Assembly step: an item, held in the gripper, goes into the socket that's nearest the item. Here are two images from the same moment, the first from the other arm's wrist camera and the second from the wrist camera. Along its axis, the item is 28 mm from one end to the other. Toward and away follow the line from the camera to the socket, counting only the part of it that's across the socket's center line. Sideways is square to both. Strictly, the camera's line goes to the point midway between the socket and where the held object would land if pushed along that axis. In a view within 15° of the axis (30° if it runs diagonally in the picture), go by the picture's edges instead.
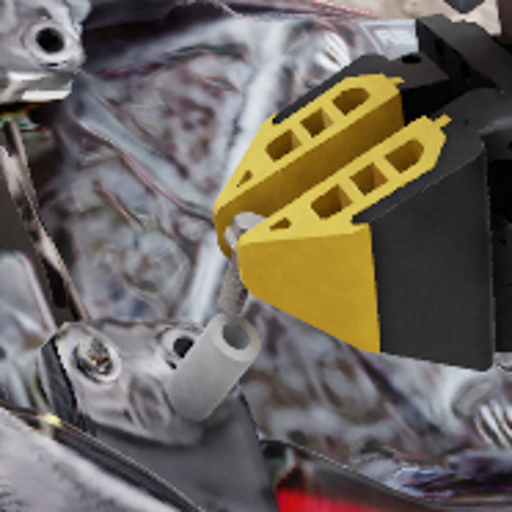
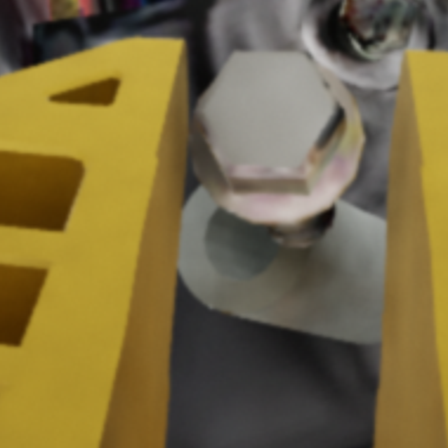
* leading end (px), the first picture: [229, 309]
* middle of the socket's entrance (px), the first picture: [235, 336]
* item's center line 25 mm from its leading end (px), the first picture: [253, 230]
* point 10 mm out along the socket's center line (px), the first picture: [251, 316]
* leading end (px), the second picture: [298, 213]
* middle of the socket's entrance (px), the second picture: [241, 238]
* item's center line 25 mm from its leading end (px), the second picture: [274, 125]
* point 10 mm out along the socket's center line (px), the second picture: [190, 218]
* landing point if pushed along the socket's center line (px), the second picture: [306, 217]
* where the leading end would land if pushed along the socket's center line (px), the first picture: [226, 313]
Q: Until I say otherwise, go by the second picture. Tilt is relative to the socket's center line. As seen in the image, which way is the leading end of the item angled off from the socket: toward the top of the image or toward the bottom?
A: bottom
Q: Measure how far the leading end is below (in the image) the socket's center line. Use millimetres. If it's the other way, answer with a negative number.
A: -4
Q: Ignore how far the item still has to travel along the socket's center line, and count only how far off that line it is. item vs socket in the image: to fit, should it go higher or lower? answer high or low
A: low
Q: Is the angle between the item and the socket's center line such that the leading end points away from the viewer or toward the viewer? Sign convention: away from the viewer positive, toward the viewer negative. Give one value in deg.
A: 18
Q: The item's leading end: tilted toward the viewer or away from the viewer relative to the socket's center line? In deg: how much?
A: away, 18°
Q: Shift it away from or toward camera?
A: Away
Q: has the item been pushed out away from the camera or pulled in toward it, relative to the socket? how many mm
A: pulled in toward the camera, 6 mm
